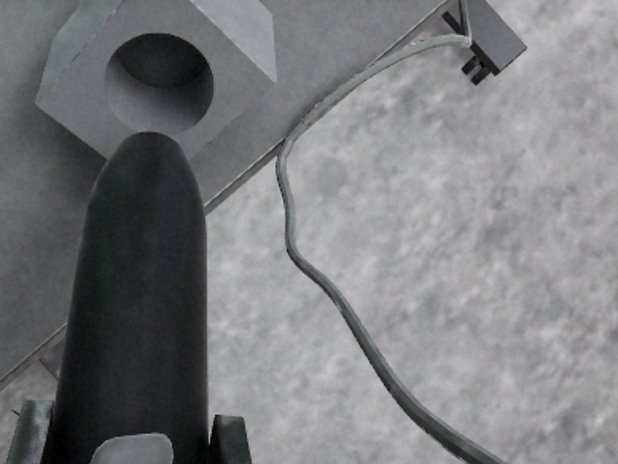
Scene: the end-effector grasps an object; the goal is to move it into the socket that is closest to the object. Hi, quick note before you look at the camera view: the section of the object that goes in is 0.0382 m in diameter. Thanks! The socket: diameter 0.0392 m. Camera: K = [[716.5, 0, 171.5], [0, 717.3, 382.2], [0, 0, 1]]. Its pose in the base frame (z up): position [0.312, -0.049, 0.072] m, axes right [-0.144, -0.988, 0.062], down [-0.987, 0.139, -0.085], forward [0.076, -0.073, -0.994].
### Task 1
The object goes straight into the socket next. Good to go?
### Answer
No. Move the object 10.5 mm towards the camera. Then push it straight in.

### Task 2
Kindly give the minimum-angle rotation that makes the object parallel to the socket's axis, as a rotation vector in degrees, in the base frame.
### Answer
[-1, 0, -1]

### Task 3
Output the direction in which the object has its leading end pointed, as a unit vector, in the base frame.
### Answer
[0.83, -0.19, -0.53]

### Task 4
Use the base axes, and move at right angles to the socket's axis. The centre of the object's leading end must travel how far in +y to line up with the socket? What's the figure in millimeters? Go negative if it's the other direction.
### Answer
-1.7

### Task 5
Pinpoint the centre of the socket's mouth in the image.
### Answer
(158, 87)

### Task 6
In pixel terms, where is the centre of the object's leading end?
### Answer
(150, 161)

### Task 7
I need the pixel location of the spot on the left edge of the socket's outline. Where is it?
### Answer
(103, 80)

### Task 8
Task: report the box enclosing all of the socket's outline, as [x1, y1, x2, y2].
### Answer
[103, 33, 214, 136]

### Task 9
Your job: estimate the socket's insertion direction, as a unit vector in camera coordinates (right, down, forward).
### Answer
[0.05, -0.80, 0.60]

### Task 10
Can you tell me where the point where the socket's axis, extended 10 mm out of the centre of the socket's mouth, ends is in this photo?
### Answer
(157, 103)

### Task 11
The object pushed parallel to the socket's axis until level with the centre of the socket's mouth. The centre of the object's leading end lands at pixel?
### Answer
(155, 114)
